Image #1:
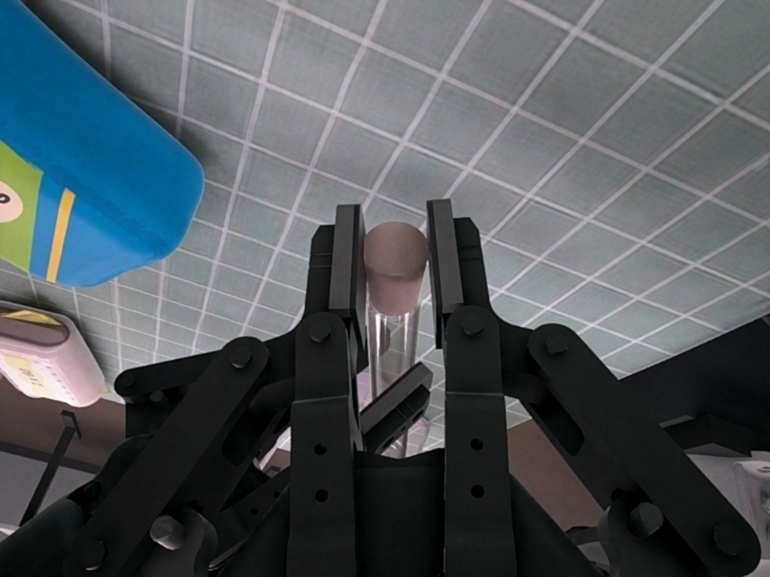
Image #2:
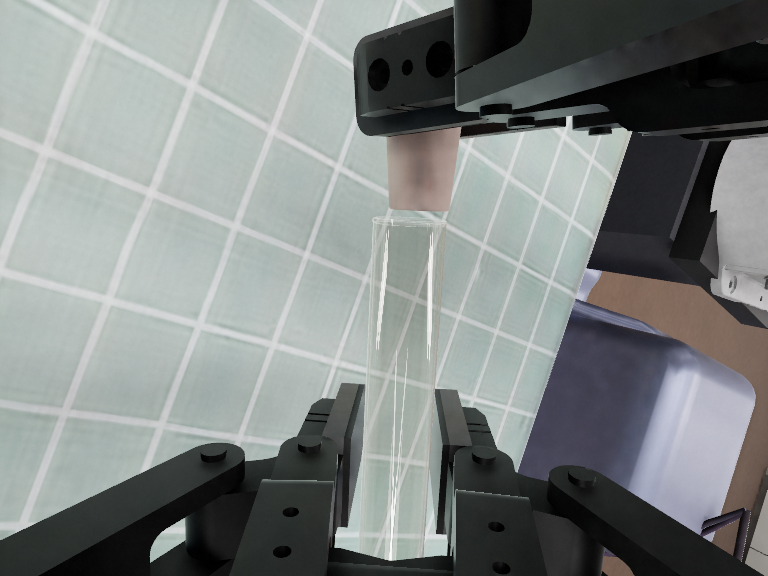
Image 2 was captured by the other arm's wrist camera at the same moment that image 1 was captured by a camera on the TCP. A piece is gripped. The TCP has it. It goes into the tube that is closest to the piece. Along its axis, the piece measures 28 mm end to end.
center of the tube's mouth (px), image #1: [393, 293]
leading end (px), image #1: [394, 297]
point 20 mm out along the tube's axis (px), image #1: [393, 259]
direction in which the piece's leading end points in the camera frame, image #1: [0.00, 0.53, 0.85]
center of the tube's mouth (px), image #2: [409, 219]
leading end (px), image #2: [419, 210]
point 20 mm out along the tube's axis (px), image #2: [414, 139]
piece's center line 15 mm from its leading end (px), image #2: [422, 149]
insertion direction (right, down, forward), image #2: [-0.05, 0.98, 0.18]
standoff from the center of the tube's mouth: 2.5 mm
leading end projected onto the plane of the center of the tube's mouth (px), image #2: [418, 220]
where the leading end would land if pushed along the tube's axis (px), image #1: [393, 300]

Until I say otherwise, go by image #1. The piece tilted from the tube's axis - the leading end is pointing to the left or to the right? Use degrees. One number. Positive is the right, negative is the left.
0

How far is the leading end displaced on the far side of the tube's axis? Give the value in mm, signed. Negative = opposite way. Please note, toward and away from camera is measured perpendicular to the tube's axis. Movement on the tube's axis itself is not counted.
-2.8

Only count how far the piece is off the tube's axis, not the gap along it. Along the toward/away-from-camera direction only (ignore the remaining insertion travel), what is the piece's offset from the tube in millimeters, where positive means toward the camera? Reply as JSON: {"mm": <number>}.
{"mm": 2.8}
